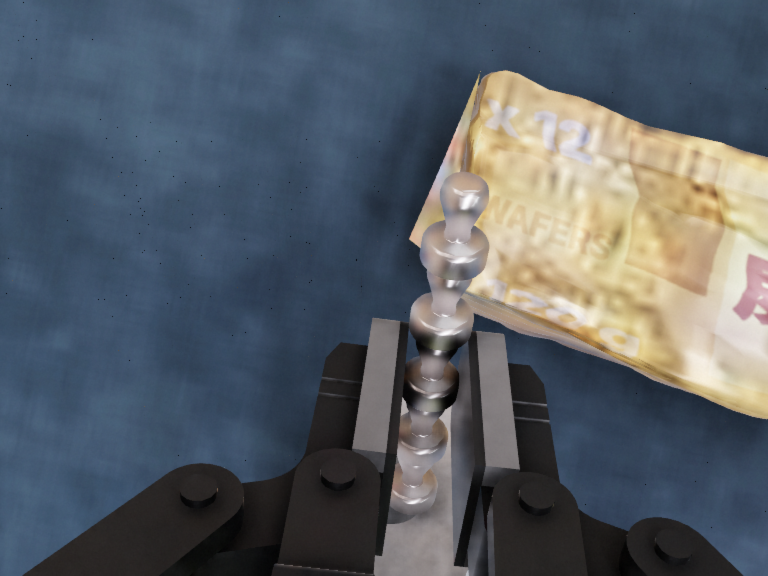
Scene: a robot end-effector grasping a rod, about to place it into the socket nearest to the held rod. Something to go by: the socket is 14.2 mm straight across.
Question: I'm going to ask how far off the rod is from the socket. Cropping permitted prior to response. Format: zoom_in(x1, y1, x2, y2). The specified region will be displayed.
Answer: zoom_in(320, 300, 560, 540)
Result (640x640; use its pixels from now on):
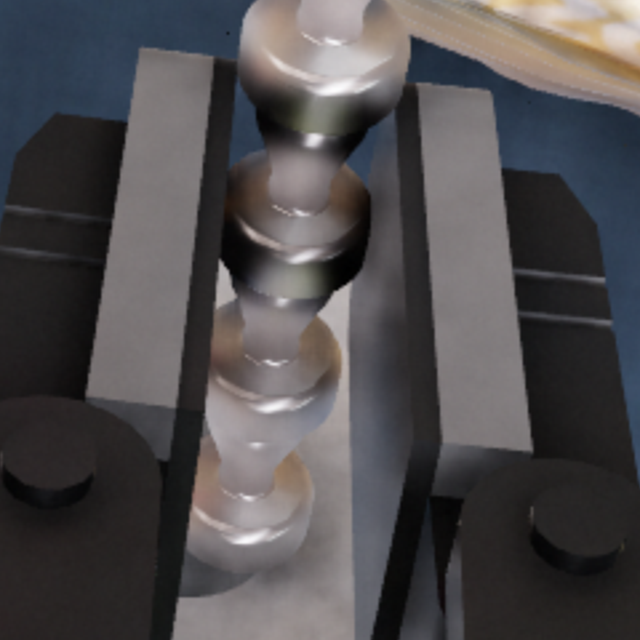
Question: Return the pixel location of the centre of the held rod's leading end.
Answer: (237,518)
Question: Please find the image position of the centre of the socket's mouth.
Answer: (181,528)
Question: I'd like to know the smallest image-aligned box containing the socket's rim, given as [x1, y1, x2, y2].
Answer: [90, 463, 271, 597]
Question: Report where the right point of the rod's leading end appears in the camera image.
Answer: (307,529)
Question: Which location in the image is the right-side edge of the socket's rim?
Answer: (271,542)
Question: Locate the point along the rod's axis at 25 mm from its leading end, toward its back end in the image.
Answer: (276,306)
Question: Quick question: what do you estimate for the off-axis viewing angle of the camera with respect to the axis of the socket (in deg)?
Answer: 44.7
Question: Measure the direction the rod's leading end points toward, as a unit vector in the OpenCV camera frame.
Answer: [-0.09, 0.75, 0.65]
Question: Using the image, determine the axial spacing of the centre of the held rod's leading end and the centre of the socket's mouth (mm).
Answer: 1.6
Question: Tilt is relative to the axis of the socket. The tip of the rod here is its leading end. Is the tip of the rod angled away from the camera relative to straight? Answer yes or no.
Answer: yes
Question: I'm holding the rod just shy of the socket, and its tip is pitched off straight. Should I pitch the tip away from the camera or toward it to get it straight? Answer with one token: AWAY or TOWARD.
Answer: TOWARD
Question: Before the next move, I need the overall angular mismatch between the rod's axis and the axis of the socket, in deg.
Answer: 8.2
